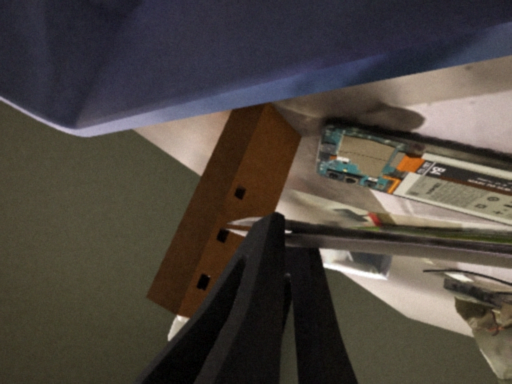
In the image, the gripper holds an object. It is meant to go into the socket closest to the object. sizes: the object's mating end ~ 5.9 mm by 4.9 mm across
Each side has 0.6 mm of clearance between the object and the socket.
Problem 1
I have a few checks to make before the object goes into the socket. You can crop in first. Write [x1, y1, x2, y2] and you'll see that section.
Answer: [190, 170, 290, 270]
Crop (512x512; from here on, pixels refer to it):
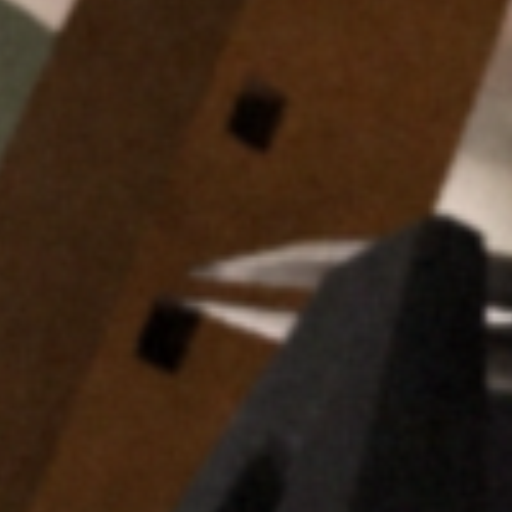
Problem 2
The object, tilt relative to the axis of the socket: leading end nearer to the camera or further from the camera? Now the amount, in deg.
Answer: Further, 22°
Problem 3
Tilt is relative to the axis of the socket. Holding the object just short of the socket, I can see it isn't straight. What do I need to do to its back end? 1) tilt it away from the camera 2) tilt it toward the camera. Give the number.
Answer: 1
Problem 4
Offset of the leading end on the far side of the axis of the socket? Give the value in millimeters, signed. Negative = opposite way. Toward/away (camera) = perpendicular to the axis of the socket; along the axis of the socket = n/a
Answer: +0.2
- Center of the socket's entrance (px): [168, 332]
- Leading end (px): [181, 285]
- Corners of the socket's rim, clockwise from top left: [160, 287], [202, 311], [176, 377], [132, 354]
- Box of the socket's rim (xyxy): [132, 287, 202, 377]
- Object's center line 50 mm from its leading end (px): [389, 308]
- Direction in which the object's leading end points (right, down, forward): [-0.38, 0.07, 0.92]
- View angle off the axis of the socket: 39°
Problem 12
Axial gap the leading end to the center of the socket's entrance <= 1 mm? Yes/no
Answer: Yes
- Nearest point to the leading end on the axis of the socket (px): [171, 333]
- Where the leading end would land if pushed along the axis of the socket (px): [178, 285]
